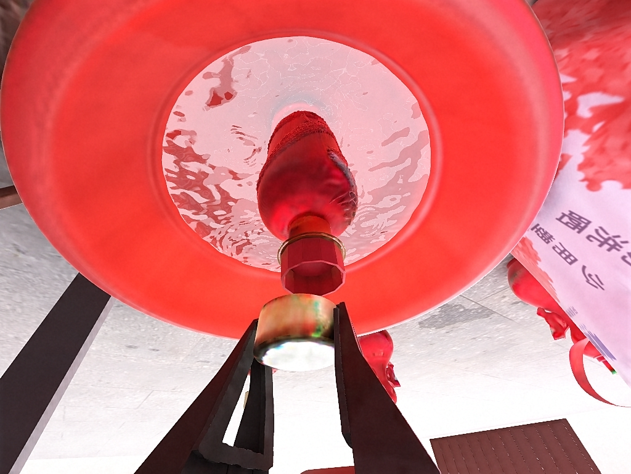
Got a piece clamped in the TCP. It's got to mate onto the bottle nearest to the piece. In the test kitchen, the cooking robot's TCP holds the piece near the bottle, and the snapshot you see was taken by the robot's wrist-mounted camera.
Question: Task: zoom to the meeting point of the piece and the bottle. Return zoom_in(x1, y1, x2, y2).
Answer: zoom_in(220, 220, 370, 370)
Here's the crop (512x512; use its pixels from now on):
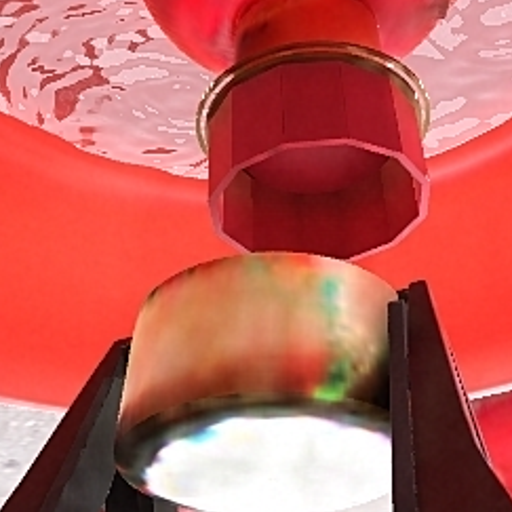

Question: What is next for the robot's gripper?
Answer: Swing the piece's tail end 3° to the far side, pivoting on its leading end. Shift the piece 9.2 mm right and 6.4 mm to the near side. Then push it straight on.

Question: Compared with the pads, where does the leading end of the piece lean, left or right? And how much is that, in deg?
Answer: 0°
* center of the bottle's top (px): [319, 209]
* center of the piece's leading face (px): [273, 326]
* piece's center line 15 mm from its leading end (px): [273, 415]
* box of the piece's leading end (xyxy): [135, 249, 407, 388]
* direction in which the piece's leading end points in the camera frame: [-0.05, -0.68, 0.73]

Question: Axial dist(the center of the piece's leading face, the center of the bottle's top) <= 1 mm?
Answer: no
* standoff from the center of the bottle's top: 18.5 mm
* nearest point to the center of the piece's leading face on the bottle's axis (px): [327, 304]
